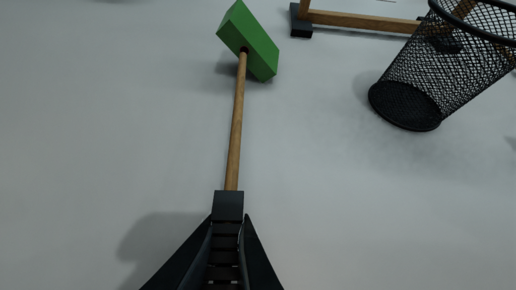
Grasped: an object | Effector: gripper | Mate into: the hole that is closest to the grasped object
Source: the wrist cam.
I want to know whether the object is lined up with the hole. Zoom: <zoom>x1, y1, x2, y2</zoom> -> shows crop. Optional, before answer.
<zoom>200, 0, 300, 100</zoom>
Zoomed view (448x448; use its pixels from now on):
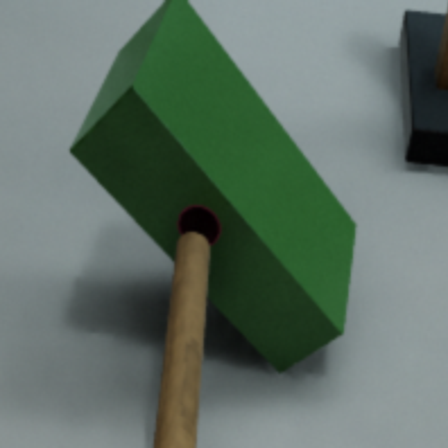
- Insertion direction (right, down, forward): [0.13, -0.83, 0.55]
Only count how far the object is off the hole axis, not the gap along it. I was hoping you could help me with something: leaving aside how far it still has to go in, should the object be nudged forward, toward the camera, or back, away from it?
forward
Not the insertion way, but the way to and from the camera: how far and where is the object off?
2.9 mm too far from the camera
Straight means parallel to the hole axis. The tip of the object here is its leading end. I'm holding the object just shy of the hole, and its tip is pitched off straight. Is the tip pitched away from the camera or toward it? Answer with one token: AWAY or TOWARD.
AWAY
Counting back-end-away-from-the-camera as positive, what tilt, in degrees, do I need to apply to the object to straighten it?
5 degrees
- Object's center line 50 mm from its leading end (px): [181, 374]
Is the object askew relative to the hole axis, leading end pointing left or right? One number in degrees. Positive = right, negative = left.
-6
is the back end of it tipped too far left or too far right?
right
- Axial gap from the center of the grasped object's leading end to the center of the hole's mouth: 3.5 mm
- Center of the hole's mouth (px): [199, 226]
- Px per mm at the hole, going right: 4.3
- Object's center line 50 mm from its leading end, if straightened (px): [152, 382]
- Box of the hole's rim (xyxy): [179, 207, 219, 246]
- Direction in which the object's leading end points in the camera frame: [0.00, -0.81, 0.59]
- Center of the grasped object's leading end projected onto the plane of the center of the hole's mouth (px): [195, 237]
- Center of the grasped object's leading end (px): [193, 246]
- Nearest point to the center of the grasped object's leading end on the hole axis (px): [196, 235]
